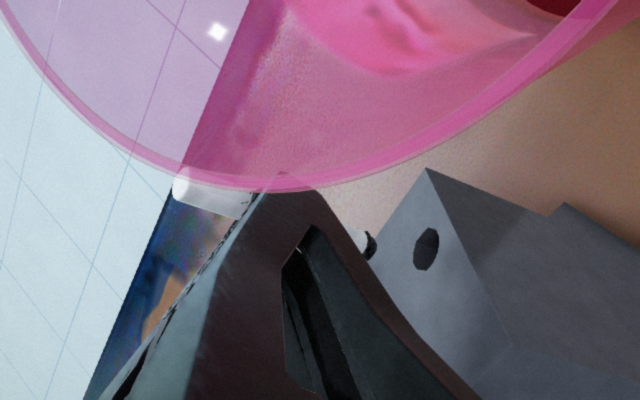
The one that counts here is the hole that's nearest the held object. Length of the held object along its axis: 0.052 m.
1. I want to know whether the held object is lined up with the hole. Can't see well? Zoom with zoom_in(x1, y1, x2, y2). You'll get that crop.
zoom_in(330, 220, 460, 350)
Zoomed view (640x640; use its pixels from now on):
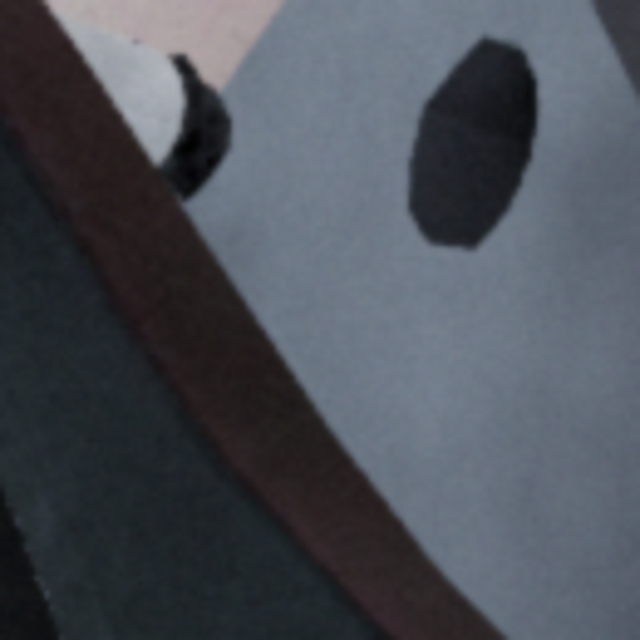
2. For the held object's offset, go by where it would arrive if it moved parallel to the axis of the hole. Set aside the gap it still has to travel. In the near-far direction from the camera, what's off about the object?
It's too near the camera.
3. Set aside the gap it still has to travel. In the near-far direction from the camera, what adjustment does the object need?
Move it farther from the camera.
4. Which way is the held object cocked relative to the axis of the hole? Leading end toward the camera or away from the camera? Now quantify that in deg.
16.1° away
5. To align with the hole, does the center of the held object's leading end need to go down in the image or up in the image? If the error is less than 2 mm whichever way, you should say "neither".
up
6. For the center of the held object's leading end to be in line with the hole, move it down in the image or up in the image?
up
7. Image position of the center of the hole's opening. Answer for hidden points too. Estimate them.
(475, 143)
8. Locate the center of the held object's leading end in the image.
(212, 143)
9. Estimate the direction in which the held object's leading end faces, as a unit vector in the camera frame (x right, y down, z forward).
[0.74, 0.28, 0.61]
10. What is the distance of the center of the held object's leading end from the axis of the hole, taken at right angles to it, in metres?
0.0053
